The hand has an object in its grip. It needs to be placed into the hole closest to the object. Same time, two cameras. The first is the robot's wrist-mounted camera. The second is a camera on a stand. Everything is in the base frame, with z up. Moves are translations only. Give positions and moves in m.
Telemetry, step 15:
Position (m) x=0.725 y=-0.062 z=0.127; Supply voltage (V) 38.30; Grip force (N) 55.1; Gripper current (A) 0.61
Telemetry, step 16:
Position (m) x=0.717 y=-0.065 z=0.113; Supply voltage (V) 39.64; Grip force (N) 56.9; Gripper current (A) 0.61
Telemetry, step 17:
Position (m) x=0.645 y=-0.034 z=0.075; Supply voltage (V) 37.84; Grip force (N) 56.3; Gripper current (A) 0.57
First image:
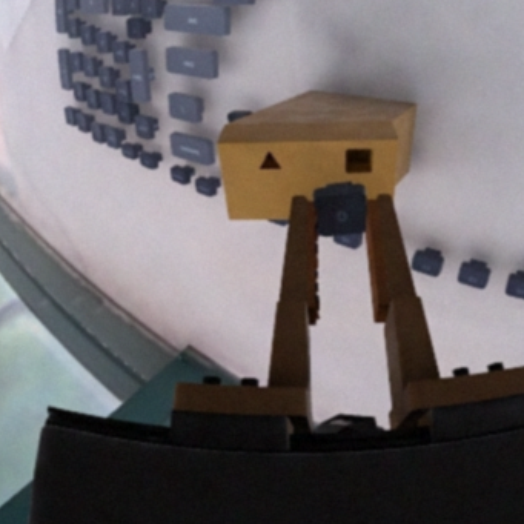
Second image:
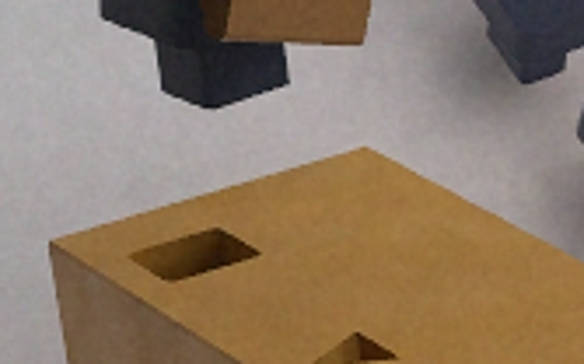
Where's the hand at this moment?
x=0.645 y=-0.034 z=0.075

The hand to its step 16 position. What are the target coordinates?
x=0.717 y=-0.065 z=0.113
